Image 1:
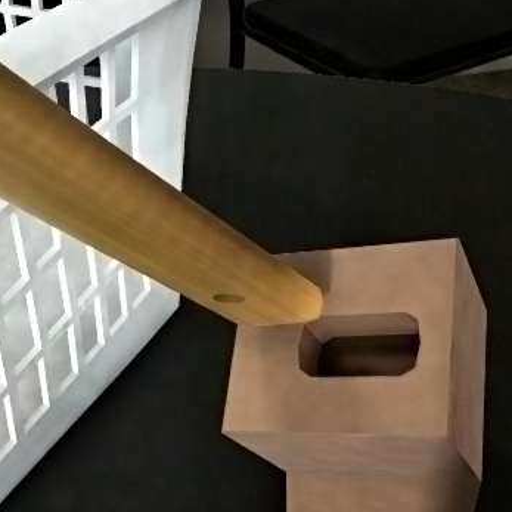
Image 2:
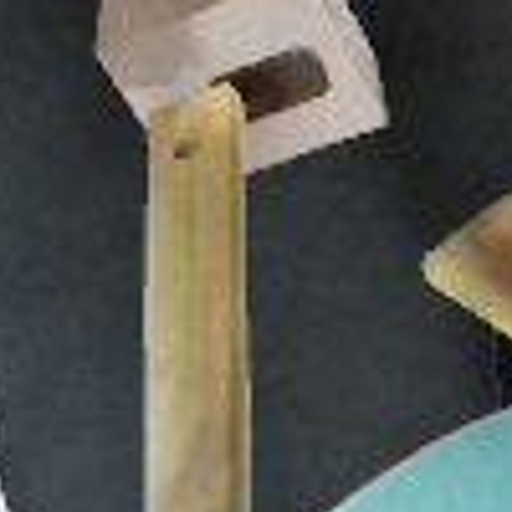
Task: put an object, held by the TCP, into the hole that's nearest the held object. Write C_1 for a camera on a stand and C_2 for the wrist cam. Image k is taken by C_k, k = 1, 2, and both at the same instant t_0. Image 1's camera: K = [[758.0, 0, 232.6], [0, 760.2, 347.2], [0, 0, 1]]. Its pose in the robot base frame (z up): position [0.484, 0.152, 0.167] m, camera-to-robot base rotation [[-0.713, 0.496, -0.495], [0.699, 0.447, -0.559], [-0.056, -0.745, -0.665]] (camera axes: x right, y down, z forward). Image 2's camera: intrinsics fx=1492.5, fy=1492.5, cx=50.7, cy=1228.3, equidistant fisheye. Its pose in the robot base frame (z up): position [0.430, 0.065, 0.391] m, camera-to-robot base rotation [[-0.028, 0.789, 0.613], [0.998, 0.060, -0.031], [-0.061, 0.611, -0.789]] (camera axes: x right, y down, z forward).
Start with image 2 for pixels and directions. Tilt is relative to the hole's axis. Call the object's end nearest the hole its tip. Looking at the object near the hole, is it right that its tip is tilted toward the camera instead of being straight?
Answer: Yes

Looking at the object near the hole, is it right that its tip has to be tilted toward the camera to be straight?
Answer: No

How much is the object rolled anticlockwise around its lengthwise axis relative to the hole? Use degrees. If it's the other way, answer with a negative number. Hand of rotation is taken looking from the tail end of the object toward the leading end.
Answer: 0

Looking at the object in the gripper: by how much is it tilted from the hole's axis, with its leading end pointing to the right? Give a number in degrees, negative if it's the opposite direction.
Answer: 0

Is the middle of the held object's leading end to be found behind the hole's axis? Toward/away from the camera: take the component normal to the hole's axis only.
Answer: Yes
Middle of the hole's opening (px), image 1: [357, 344]
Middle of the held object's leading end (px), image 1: [282, 309]
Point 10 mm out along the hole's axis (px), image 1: [340, 324]
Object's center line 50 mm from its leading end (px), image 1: [124, 210]
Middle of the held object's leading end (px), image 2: [195, 104]
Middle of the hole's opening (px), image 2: [269, 86]
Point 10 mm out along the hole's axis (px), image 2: [271, 107]
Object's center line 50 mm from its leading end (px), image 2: [195, 258]
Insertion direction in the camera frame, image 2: [0.07, -0.94, 0.34]
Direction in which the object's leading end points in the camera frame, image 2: [0.06, -0.98, 0.20]
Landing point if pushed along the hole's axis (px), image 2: [195, 90]
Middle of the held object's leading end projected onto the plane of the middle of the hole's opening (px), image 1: [294, 322]
